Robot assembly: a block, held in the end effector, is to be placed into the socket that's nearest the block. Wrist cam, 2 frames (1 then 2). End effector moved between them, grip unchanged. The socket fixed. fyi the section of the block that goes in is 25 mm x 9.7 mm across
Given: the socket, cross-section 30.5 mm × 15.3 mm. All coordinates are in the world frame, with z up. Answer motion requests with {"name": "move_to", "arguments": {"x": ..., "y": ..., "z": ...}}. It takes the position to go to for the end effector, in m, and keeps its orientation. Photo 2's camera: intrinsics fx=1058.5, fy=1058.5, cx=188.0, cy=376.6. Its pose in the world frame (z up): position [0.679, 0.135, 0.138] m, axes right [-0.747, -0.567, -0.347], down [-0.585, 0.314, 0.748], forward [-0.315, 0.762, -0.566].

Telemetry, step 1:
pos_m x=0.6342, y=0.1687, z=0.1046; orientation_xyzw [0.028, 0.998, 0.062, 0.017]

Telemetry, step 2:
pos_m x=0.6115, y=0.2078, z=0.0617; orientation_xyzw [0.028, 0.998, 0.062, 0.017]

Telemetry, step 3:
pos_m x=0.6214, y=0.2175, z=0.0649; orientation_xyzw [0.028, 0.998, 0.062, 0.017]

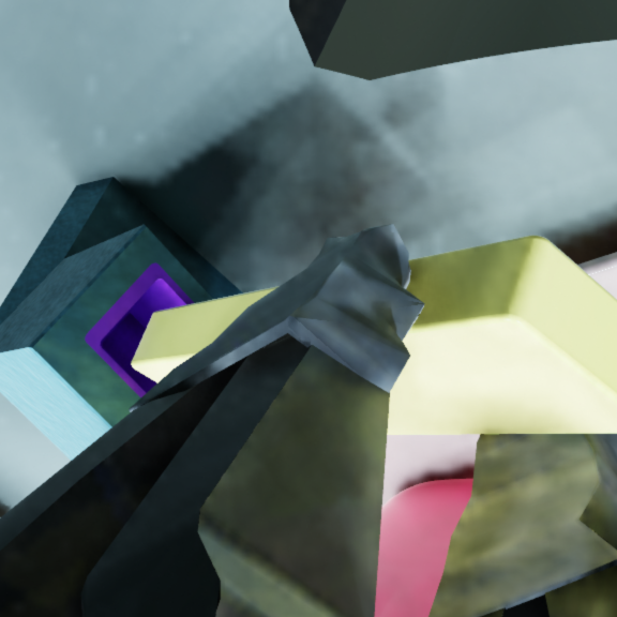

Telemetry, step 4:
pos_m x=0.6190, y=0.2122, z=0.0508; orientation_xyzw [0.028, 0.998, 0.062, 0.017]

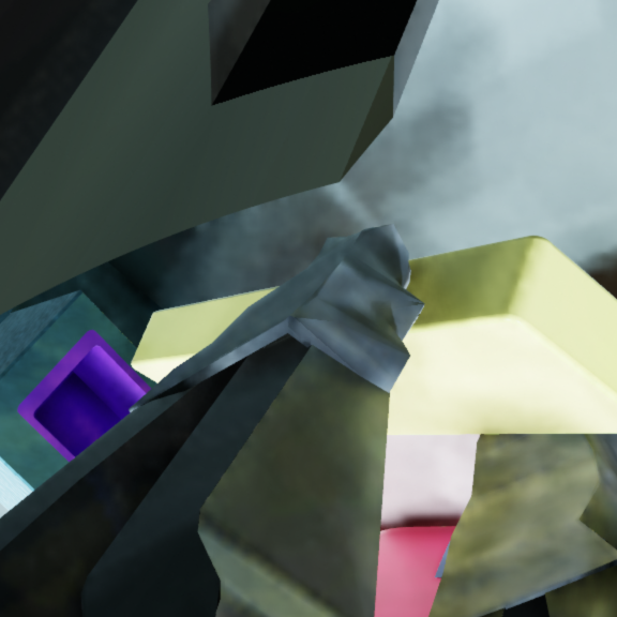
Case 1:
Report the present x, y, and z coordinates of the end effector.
x=0.6190, y=0.2122, z=0.0508
